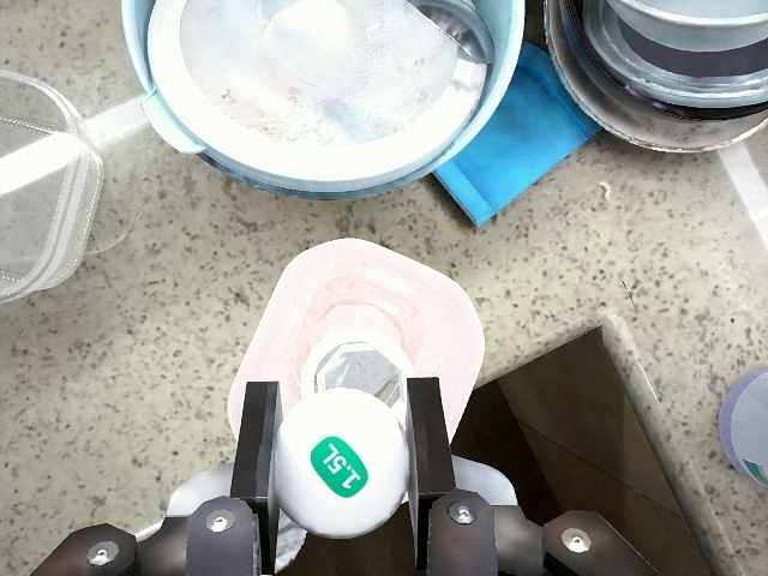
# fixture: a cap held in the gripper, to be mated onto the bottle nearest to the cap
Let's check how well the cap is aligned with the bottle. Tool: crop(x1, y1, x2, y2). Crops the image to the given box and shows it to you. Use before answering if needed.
crop(200, 236, 540, 576)
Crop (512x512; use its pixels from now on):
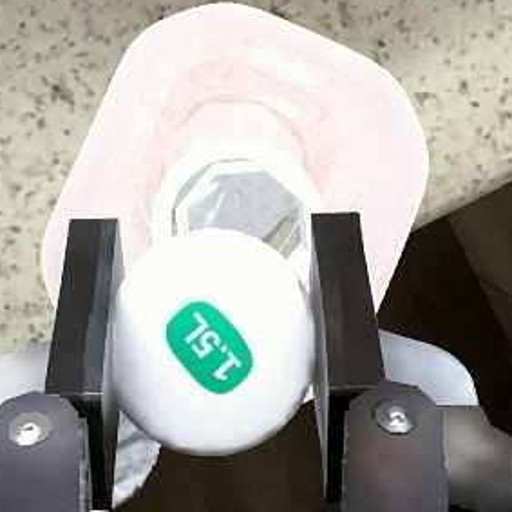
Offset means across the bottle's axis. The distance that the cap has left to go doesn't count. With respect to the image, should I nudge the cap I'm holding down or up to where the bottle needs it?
up
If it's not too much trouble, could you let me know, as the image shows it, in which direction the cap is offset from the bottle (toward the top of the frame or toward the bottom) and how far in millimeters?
Toward the bottom of the frame, 13.2 mm
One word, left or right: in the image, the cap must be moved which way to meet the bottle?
right
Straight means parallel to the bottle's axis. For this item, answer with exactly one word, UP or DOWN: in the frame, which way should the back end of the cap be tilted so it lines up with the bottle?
DOWN
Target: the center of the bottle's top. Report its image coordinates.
(245, 231)
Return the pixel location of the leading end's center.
(213, 329)
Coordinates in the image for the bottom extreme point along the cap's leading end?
(212, 433)
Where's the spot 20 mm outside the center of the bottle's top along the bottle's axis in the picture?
(248, 242)
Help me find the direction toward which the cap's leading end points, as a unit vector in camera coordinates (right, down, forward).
[-0.04, 0.08, 1.00]
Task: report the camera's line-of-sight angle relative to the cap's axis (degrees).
8
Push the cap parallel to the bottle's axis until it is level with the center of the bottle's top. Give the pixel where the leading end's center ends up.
(214, 307)
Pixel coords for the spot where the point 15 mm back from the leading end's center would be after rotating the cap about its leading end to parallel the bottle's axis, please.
(212, 347)
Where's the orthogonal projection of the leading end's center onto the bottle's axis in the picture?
(248, 243)
